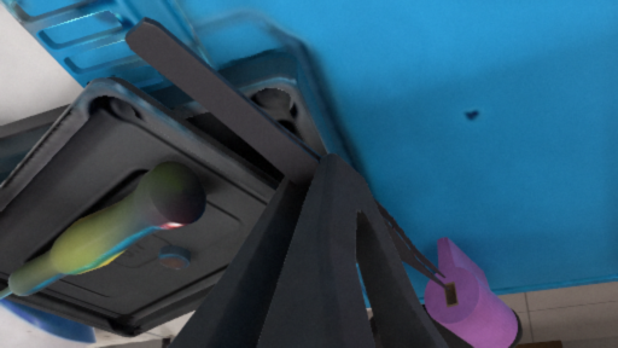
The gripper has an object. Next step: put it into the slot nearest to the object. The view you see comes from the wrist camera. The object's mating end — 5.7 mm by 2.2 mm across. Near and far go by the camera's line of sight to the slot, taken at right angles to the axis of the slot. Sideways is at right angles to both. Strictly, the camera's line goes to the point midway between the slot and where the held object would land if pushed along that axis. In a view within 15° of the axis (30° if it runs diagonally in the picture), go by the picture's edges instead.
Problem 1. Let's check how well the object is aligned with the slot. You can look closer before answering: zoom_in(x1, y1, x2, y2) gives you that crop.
zoom_in(370, 210, 500, 340)
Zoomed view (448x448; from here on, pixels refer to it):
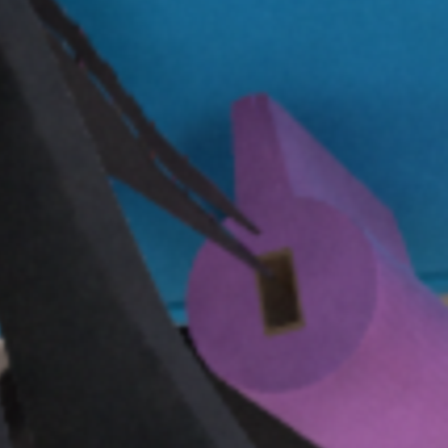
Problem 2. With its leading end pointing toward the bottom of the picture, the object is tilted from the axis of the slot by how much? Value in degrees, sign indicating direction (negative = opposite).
-0.5
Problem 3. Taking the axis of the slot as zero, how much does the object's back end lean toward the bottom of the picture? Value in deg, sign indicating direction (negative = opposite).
+0.5
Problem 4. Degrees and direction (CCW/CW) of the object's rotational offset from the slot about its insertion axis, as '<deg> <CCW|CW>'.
7.2 CCW
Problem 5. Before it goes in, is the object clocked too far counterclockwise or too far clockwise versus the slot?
counterclockwise
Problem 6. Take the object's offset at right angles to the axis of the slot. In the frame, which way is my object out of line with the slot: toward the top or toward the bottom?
top
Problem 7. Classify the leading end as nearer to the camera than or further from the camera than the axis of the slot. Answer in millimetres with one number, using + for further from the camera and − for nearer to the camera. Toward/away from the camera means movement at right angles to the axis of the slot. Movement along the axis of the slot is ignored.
+1.9
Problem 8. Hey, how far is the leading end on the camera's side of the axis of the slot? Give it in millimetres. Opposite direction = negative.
-1.9
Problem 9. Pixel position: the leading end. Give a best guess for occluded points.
(265, 255)
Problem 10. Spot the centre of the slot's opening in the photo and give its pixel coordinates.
(278, 291)
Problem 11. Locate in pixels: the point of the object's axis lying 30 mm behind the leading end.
(111, 132)
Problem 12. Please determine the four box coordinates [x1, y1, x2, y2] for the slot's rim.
[256, 253, 300, 329]
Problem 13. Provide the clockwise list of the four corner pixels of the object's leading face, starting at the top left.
(254, 232), (261, 229), (276, 278), (269, 281)
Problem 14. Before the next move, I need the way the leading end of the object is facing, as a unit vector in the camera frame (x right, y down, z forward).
[0.61, 0.49, 0.62]
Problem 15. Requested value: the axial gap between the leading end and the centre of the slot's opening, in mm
2.5 mm
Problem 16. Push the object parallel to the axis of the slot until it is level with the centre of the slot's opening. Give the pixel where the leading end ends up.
(277, 264)
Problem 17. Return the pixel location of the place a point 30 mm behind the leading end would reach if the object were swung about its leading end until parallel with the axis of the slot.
(108, 126)
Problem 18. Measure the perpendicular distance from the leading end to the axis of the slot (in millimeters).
2.7 mm
